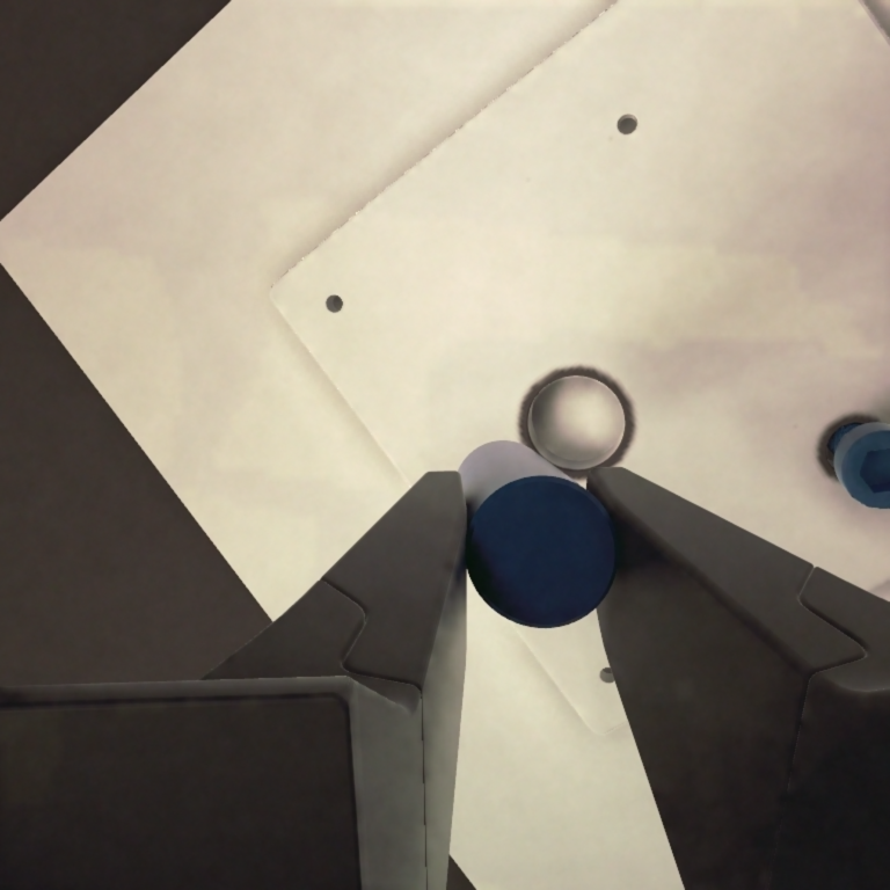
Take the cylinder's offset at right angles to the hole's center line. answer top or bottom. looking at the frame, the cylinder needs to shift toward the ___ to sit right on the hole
top

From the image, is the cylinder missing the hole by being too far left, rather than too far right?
Yes

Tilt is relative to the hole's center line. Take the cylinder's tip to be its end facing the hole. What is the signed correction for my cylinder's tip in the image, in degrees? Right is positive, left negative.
12°

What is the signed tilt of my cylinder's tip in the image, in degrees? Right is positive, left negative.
-12°

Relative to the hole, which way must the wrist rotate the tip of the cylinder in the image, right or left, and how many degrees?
Right, 12 degrees

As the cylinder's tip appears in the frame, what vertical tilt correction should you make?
Tip tilted up

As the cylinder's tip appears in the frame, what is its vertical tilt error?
Tip tilted down

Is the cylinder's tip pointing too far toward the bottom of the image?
Yes
